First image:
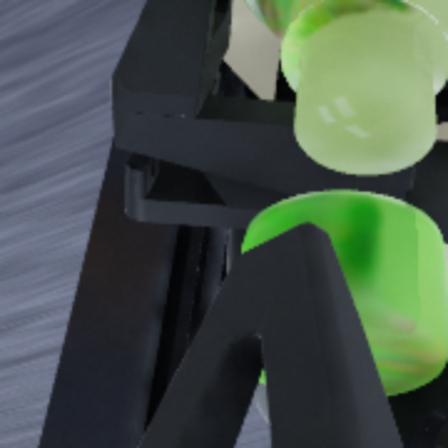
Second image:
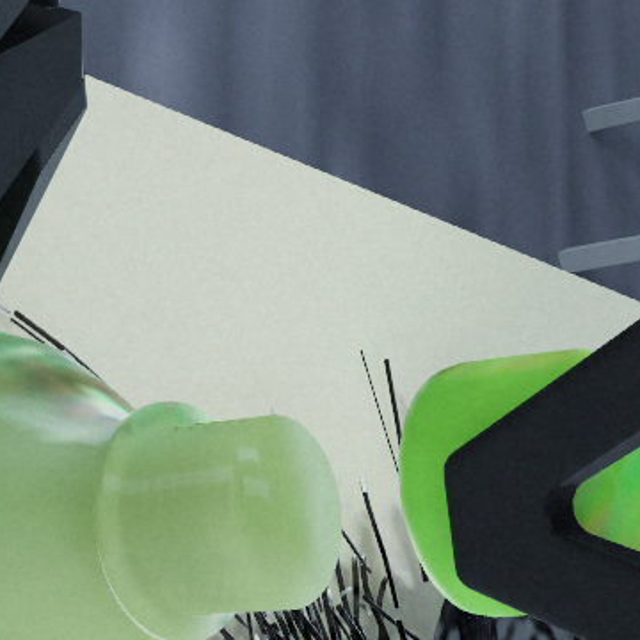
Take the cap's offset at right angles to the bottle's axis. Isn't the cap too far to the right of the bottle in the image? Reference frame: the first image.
No
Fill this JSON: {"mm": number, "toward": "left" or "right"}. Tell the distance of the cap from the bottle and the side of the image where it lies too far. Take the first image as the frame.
{"mm": 3, "toward": "left"}
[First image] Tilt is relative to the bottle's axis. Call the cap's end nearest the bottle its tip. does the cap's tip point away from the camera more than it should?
no
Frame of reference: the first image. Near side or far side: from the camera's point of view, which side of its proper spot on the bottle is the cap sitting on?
Near side
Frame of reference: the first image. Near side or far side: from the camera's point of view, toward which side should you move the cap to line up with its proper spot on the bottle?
Far side
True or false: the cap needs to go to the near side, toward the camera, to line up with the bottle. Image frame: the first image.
False
